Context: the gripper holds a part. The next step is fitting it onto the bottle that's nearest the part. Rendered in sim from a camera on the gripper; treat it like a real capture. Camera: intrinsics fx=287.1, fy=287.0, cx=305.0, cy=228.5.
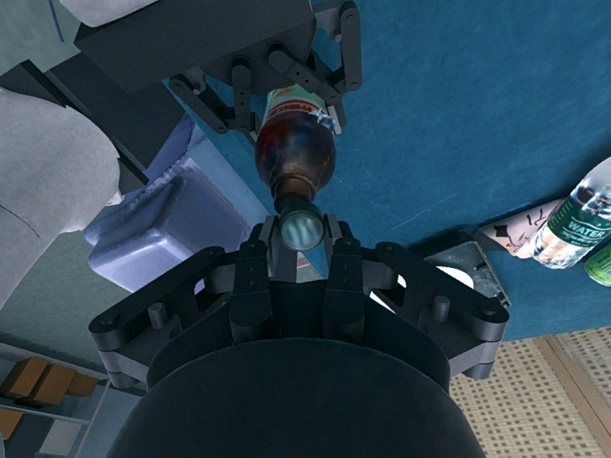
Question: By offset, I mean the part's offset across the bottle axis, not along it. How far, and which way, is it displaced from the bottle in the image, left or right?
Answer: 6 mm right

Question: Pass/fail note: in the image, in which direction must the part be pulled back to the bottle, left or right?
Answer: Left

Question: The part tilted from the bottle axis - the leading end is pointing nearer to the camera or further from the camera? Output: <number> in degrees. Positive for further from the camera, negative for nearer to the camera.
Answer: 21

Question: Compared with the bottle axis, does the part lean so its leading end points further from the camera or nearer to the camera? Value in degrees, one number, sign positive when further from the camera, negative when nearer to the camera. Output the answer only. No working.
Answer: 21

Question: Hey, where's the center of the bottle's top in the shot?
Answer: (292, 206)

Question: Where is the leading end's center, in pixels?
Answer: (301, 221)

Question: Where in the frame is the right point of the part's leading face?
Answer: (323, 222)

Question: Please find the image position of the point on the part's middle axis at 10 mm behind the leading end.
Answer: (301, 228)

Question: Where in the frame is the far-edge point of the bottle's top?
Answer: (292, 219)

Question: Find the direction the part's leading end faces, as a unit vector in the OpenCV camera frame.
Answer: [-0.01, -0.43, 0.90]

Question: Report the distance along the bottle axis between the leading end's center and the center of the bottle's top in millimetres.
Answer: 14 mm

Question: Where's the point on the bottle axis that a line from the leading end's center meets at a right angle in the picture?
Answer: (291, 220)

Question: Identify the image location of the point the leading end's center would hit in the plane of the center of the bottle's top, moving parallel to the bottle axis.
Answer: (301, 206)
